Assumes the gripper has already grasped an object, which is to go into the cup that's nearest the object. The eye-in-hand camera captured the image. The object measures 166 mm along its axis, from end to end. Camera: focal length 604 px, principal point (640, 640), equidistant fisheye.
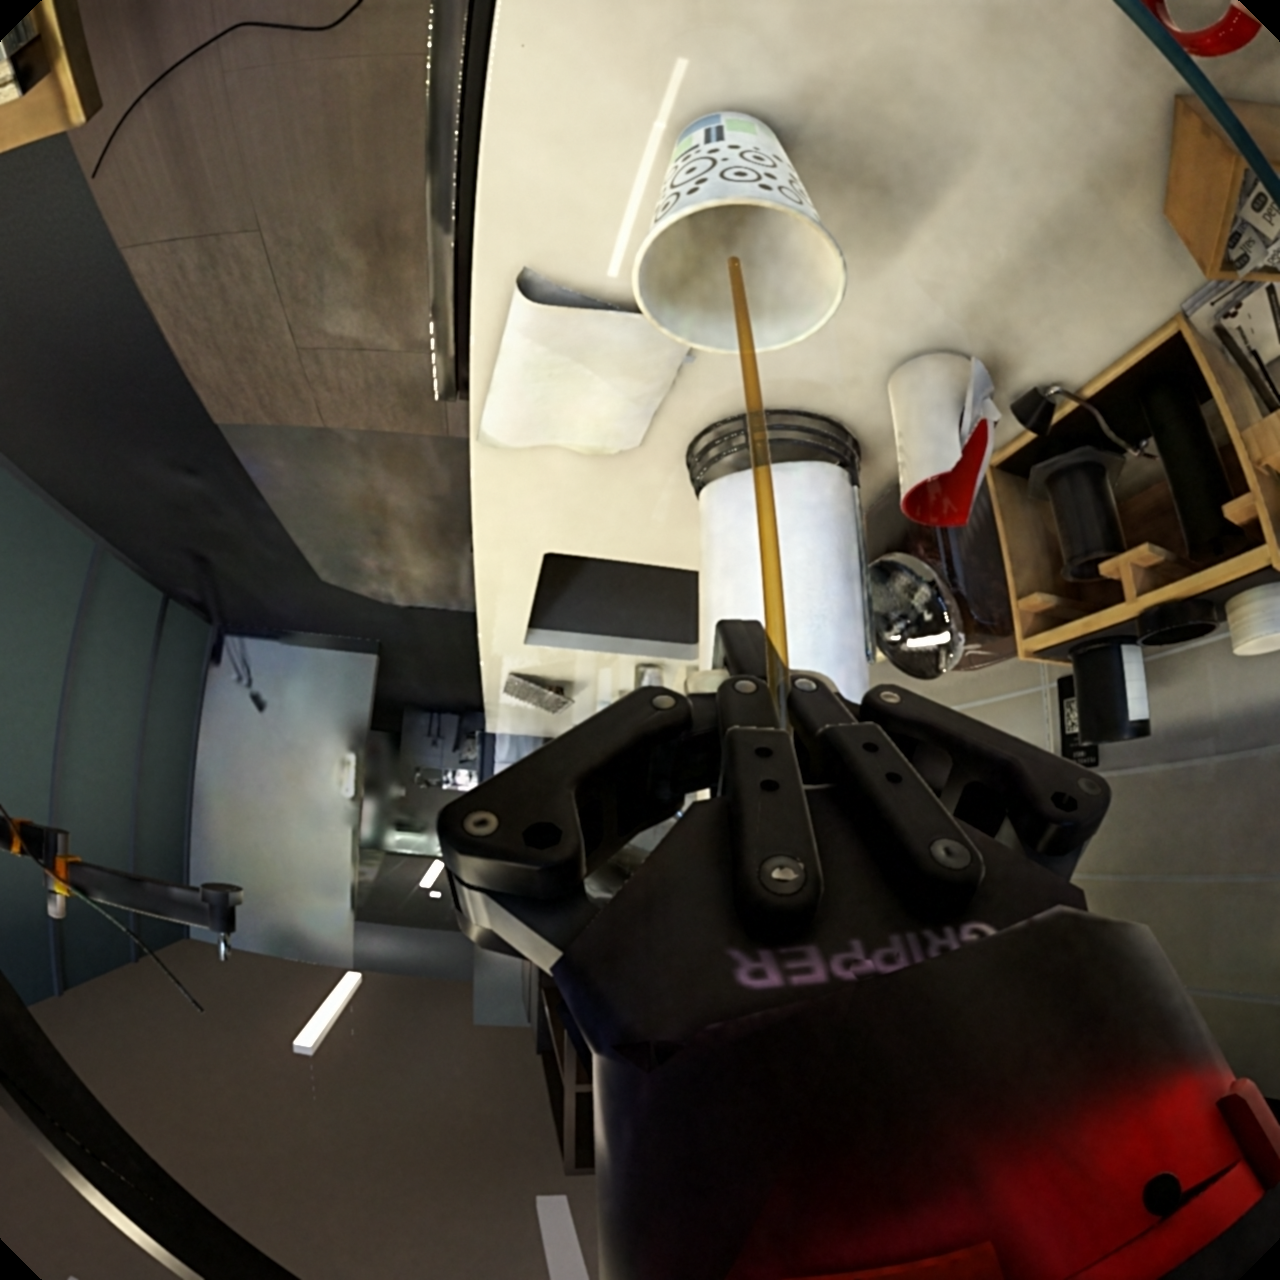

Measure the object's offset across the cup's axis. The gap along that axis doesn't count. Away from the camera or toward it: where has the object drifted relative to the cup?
Toward it
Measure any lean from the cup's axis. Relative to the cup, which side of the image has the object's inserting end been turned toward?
Left
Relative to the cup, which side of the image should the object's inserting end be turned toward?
Right
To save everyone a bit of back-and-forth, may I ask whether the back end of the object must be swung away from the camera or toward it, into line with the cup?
Away
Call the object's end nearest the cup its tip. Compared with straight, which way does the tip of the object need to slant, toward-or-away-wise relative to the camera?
Toward the camera
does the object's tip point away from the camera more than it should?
yes
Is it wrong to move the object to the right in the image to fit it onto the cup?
No
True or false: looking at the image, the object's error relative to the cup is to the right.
False
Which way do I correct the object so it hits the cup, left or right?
right
